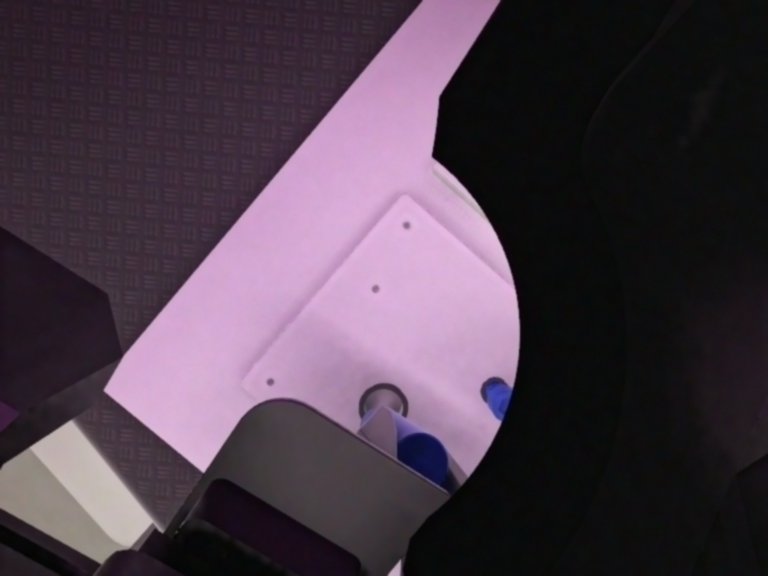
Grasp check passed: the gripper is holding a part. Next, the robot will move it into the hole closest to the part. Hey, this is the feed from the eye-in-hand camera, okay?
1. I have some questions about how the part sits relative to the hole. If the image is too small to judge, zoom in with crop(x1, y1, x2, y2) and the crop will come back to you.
crop(250, 290, 470, 510)
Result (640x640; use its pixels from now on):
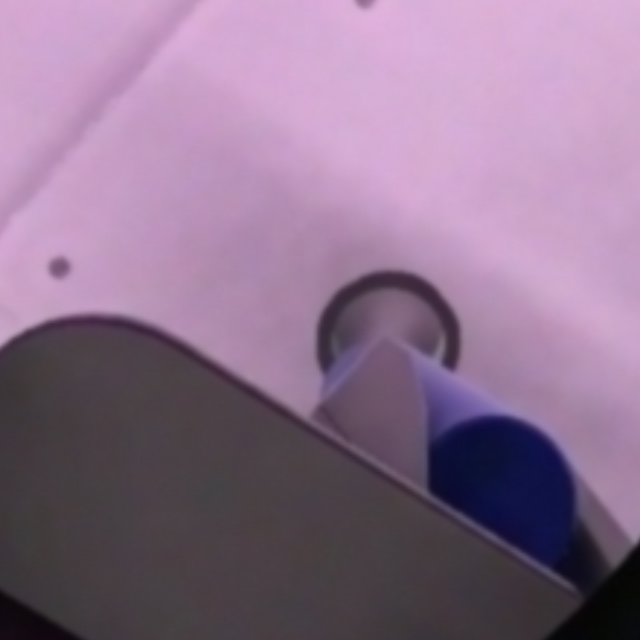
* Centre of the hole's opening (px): [388, 344]
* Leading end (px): [379, 401]
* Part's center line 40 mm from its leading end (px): [462, 481]
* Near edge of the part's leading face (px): [377, 337]
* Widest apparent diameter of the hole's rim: 114 px
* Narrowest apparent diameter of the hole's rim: 111 px
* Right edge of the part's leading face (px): [439, 399]
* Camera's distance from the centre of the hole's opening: 18.2 cm
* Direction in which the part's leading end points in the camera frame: [-0.21, 0.15, 0.97]
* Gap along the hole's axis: 23.4 mm
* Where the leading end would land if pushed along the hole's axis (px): [380, 336]
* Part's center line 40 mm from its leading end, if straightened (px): [376, 574]

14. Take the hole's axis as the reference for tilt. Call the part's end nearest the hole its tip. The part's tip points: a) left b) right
a

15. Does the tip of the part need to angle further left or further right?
Further right

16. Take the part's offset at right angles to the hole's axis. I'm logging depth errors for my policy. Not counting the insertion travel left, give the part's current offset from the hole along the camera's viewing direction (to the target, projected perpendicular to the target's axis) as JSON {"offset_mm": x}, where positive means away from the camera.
{"offset_mm": -1.1}

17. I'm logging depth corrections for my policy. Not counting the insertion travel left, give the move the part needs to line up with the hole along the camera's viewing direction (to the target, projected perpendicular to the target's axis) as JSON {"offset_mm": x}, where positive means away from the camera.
{"offset_mm": 1.1}

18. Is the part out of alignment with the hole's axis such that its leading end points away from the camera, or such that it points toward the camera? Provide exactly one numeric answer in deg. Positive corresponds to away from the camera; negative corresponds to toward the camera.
12.4
